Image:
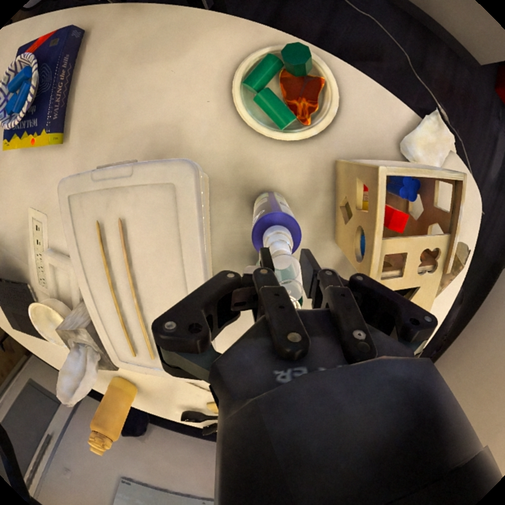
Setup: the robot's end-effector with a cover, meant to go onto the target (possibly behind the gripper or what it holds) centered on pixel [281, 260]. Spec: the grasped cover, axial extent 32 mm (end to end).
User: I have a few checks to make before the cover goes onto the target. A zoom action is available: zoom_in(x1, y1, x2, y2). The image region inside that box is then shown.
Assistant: zoom_in(230, 230, 330, 330)
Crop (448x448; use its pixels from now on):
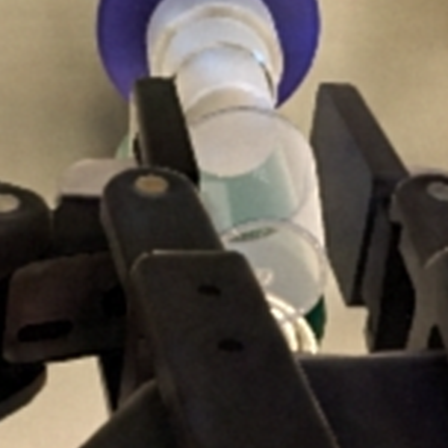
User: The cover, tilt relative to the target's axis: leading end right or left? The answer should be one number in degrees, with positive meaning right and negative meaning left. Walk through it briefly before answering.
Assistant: Leading end at [238, 175]
30 mm back along its center line: [262, 272]
If it were straight, that would be at [257, 274]
The difference has a component of 5.0 px right
At about 7.0 px/mm, that's 5.0 / 7.0 = 0.7 mm
Its rear end leans asin(0.7 / 30) = 1° that way, so its leading end points left
Final answer: -1
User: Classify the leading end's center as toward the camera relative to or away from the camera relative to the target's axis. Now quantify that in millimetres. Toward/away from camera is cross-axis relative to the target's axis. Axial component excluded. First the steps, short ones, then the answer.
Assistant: Leading end at [238, 175], target at [230, 134]
Gap along the axis ≈ 10.1 mm
Pushed straight on, it lands at [233, 148]
Its miss has a component of 14.8 px away from the camera
Scale that way ≈ 5.07 px/mm
Offset = 14.8 / 5.07 = 2.9 mm
Final answer: away, 2.9 mm
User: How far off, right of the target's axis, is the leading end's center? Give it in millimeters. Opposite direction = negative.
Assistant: 0.1
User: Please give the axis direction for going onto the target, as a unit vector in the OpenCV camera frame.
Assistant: [0.03, -0.41, 0.91]
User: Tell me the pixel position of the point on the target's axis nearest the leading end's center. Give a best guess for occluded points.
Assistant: [235, 160]
